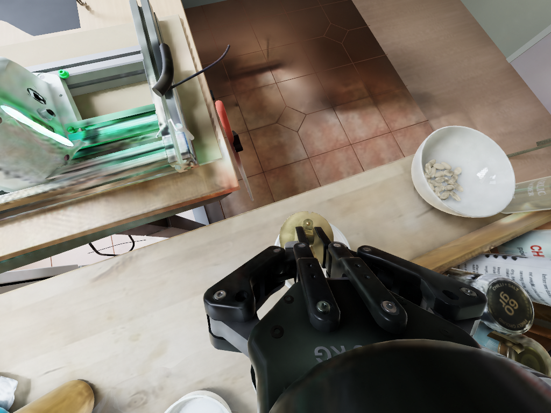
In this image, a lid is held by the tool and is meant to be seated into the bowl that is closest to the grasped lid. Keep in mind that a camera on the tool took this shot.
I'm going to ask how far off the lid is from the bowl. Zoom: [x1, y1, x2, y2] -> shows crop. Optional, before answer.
[230, 140, 410, 320]
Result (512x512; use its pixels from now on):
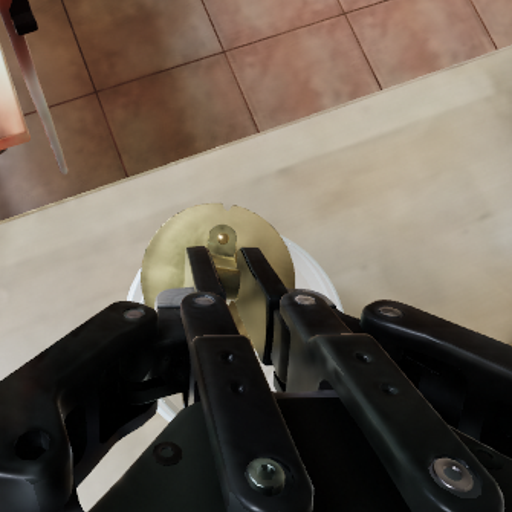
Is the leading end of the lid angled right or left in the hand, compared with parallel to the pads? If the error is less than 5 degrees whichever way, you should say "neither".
right
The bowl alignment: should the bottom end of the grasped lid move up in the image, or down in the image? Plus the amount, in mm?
down, 20.6 mm
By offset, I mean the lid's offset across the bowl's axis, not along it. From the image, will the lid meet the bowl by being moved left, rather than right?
No
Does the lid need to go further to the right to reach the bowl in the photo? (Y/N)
Y
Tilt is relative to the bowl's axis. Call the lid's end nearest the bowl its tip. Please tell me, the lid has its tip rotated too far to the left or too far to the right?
Too far to the right.
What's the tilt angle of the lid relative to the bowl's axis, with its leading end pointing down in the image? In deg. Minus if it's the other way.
-7
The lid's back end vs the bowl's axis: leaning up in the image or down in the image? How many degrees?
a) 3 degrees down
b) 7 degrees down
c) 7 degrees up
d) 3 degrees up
b
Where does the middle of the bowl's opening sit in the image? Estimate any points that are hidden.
(242, 330)
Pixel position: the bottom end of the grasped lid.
(216, 278)
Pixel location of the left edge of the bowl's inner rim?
(139, 331)
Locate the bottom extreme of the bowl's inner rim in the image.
(248, 443)
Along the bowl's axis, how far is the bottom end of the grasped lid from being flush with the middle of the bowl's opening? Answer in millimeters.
9.8 mm
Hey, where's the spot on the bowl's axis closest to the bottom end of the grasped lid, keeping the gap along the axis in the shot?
(249, 332)
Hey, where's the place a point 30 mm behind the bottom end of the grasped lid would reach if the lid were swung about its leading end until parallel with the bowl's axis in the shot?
(236, 275)
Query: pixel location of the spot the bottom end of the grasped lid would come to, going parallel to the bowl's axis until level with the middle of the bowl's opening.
(211, 279)
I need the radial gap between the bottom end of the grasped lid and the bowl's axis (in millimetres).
23.9 mm
